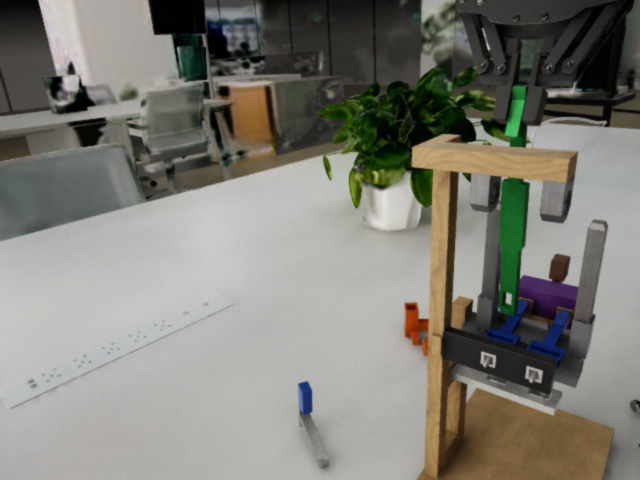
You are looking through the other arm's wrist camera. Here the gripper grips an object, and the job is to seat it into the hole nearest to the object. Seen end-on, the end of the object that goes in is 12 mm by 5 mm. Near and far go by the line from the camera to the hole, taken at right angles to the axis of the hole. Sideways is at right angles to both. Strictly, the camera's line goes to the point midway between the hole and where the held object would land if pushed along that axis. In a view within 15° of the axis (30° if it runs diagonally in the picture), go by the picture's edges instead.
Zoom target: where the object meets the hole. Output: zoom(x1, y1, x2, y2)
zoom(450, 240, 580, 370)
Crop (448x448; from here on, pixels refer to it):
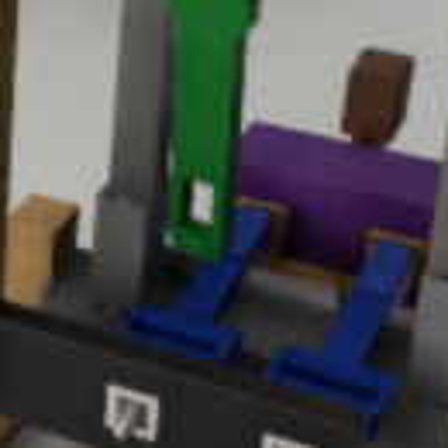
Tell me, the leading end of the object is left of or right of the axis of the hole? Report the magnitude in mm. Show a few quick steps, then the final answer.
Leading end at (199, 255), hole at (178, 333)
Gap along the axis ≈ 18.2 mm
Pushed straight in, it lands at (191, 329)
Its miss has a component of 12.5 px right
Scale that way ≈ 5.07 px/mm
Offset = 12.5 / 5.07 = 2.5 mm
=> Right, 2.5 mm
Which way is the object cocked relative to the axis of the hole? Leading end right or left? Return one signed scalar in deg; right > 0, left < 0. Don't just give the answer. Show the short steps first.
Leading end at (199, 255)
50 mm back along its center line: (211, 48)
If it were straight, that would be at (221, 36)
The difference has a component of 8.5 px left
At about 5.49 px/mm, that's 8.5 / 5.49 = 1.5 mm
Its tail end leans asin(1.5 / 50) = 2° that way, so its leading end points right
=> 2
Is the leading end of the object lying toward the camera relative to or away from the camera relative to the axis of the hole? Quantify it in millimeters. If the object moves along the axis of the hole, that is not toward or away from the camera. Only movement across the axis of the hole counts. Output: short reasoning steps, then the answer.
Leading end at (199, 255), hole at (178, 333)
Gap along the axis ≈ 18.2 mm
Pushed straight in, it lands at (191, 329)
Its miss has a component of 5.7 px away from the camera
Scale that way ≈ 2.55 px/mm
Offset = 5.7 / 2.55 = 2.2 mm
=> Away, 2.2 mm
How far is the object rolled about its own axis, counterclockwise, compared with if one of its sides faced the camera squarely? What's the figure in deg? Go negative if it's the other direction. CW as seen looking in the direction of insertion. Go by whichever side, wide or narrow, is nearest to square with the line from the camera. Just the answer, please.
-25
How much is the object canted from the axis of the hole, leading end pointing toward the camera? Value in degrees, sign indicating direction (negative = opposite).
-7
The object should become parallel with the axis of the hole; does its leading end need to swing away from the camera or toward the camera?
Toward
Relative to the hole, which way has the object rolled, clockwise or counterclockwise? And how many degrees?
Clockwise, 10°
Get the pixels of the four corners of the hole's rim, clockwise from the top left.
(142, 313), (226, 337), (216, 354), (131, 329)
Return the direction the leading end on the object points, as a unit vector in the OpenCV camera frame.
[0.13, 0.88, 0.46]
